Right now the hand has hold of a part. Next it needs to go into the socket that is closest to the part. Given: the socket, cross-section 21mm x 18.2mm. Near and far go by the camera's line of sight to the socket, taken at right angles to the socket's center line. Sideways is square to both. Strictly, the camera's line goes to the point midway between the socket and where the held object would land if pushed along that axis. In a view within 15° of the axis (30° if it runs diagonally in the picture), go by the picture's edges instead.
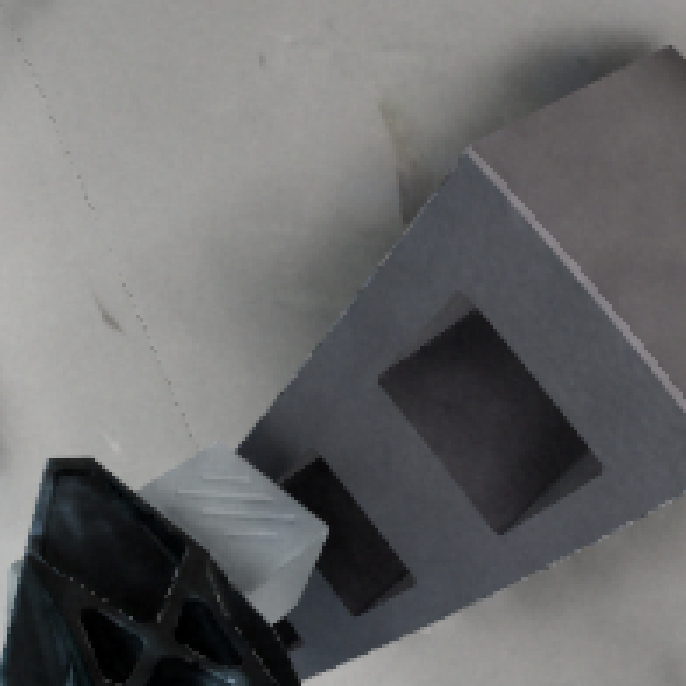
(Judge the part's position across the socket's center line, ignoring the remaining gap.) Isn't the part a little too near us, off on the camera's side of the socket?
No

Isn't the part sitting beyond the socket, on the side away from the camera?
Yes

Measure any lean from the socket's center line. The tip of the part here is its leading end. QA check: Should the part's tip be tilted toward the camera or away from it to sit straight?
The tip should be tilted 11° toward the camera.

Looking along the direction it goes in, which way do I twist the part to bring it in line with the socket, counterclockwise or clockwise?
Twist it 20° clockwise.

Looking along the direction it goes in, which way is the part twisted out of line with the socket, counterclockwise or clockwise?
It's twisted 20° counterclockwise out of line.

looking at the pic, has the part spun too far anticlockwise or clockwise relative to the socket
anticlockwise

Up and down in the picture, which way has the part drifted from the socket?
Up

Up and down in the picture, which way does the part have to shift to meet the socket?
Down

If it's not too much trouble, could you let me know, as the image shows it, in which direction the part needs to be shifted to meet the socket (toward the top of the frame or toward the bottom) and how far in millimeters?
Toward the bottom of the frame, 7.3 mm

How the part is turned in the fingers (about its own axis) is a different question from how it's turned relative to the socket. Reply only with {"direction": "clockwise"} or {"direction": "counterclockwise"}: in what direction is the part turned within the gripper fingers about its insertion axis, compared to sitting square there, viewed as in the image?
{"direction": "counterclockwise"}

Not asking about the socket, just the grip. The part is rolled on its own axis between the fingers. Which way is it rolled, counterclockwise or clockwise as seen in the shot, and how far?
Counterclockwise, 6°
